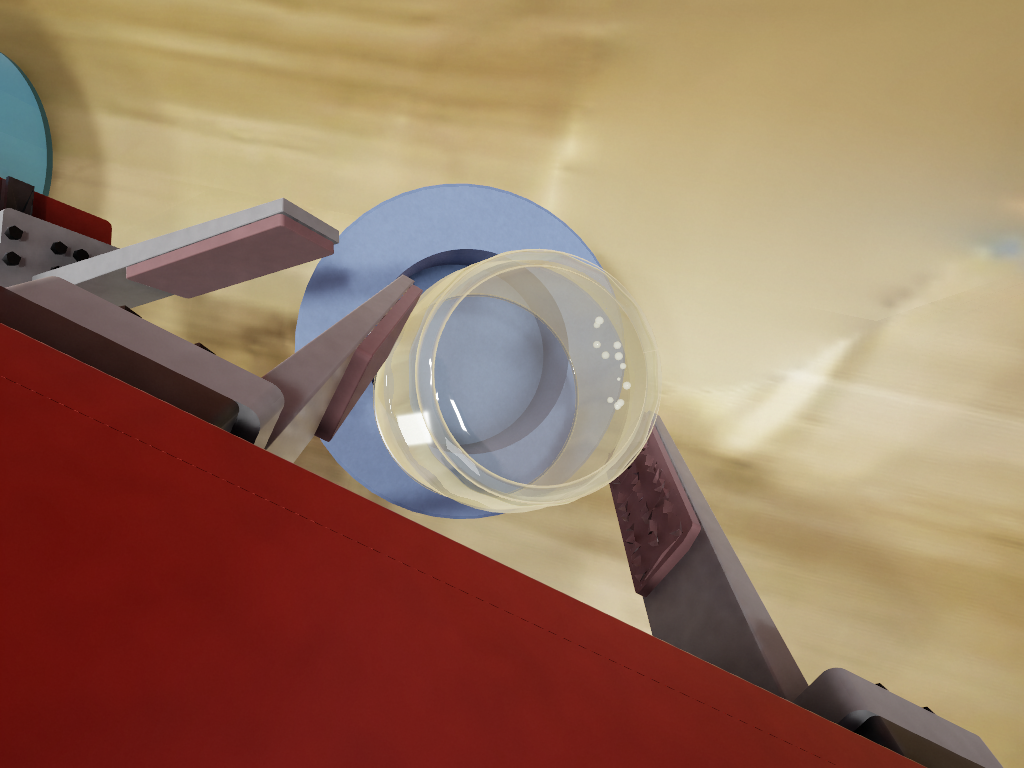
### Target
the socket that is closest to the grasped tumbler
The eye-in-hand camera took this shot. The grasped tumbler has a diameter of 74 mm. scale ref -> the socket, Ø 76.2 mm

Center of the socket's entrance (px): [472, 351]
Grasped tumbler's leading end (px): [479, 395]
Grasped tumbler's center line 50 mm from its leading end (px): [511, 385]
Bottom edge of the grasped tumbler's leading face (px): [481, 501]
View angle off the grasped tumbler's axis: 10.5 degrees
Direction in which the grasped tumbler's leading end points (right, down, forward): [-0.23, 0.08, 0.97]
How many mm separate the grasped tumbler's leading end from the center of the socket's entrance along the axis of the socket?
Can't tell exactly when looking along the axis: roughly 0 to 22 mm. A side view would settle it.
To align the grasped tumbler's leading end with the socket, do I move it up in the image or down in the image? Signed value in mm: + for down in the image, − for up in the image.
-16.1
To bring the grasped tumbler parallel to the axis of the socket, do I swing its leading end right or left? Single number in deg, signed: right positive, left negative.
-2.1
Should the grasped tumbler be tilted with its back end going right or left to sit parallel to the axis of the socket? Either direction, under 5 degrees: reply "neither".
neither
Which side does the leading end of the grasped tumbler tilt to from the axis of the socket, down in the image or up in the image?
Down
